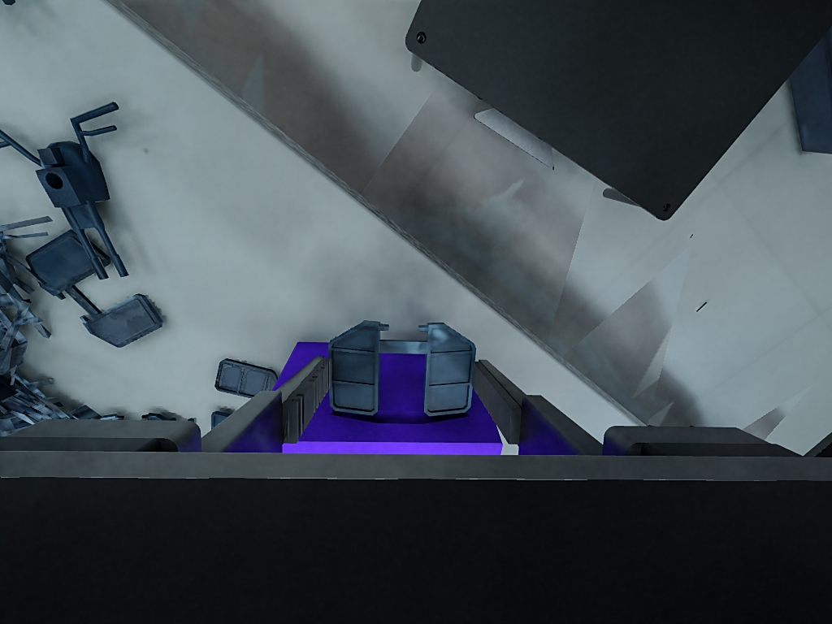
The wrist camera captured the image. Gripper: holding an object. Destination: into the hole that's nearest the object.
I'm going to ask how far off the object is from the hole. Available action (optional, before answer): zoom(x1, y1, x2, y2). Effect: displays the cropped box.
zoom(280, 250, 520, 490)
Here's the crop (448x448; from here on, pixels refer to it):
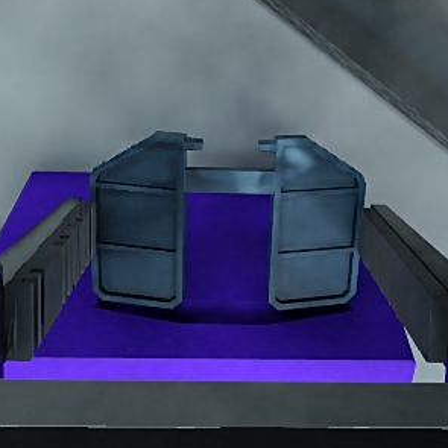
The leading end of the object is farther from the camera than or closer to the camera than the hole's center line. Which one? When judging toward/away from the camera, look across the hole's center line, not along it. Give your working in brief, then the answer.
Leading end at [225, 302], hole at [225, 311]
Gap along the axis ≈ 5.3 mm
Pushed straight in, it lands at [224, 319]
Its miss has a component of 7.3 px closer to the camera
Scale that way ≈ 2.87 px/mm
Offset = 7.3 / 2.87 = 2.5 mm
So: closer
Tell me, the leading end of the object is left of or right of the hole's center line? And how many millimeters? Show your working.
Leading end at [225, 302], hole at [225, 311]
Gap along the axis ≈ 5.3 mm
Pushed straight in, it lands at [224, 319]
Its miss has a component of 0.5 px left
Scale that way ≈ 4.0 px/mm
Offset = 0.5 / 4.0 = 0.1 mm
So: 0.1 mm left
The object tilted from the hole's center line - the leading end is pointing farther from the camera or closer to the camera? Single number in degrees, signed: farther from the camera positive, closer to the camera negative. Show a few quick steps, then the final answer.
Leading end at [225, 302]
30 mm back along its center line: [229, 188]
If it were straight, that would be at [229, 199]
The difference has a component of 12.5 px farther from the camera
At about 2.41 px/mm, that's 12.5 / 2.41 = 5.2 mm
Its rear end leans asin(5.2 / 30) = 10° that way, so its leading end points closer to the camera
So: -10
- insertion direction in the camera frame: [-0.05, 0.90, 0.44]
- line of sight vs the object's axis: 58 degrees
